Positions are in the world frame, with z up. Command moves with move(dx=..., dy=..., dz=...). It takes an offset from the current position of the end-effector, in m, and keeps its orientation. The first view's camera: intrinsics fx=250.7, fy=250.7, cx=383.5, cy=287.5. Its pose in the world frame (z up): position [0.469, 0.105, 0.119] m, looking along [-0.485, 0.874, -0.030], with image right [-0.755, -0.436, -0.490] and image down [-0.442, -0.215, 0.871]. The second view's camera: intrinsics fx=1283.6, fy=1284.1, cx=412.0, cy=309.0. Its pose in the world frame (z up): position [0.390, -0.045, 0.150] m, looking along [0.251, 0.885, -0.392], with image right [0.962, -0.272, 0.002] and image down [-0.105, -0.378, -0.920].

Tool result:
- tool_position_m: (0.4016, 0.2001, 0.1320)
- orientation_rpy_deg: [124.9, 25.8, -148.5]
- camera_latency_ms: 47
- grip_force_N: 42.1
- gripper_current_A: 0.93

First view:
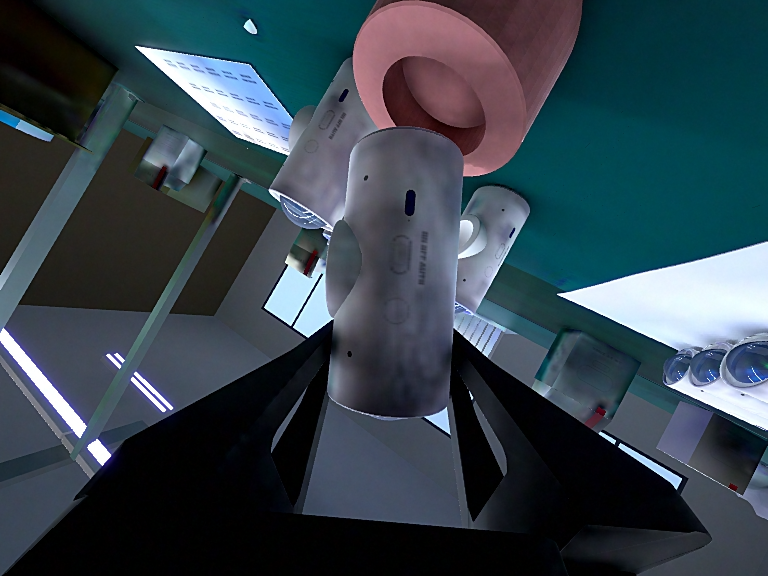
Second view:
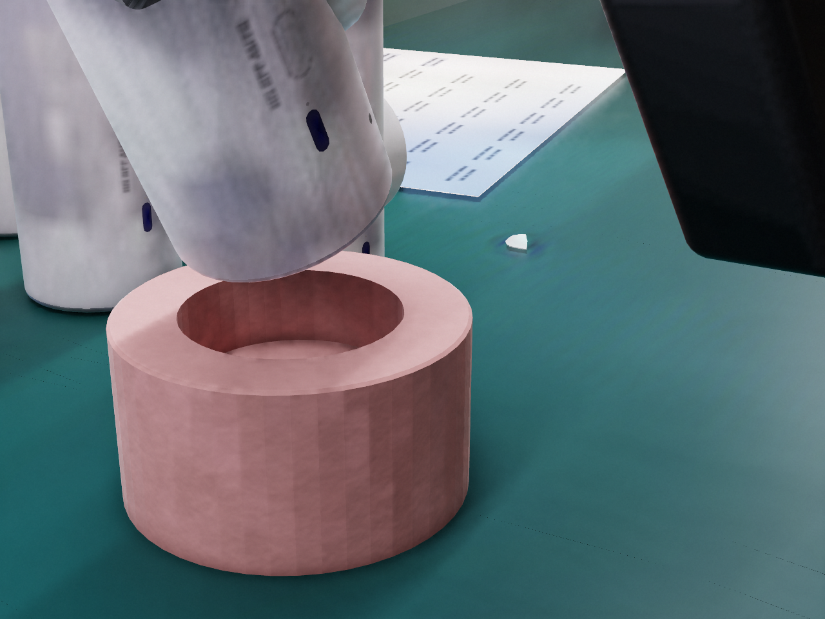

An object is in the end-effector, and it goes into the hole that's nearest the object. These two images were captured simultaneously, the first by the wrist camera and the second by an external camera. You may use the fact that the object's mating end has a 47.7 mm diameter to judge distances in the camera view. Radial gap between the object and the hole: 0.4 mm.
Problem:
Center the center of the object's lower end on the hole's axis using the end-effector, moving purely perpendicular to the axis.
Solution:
move(dx=0.0008, dy=0.0001, dz=0.0000)
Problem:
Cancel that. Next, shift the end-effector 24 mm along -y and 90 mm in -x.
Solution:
move(dx=-0.0900, dy=-0.0240, dz=0.0000)
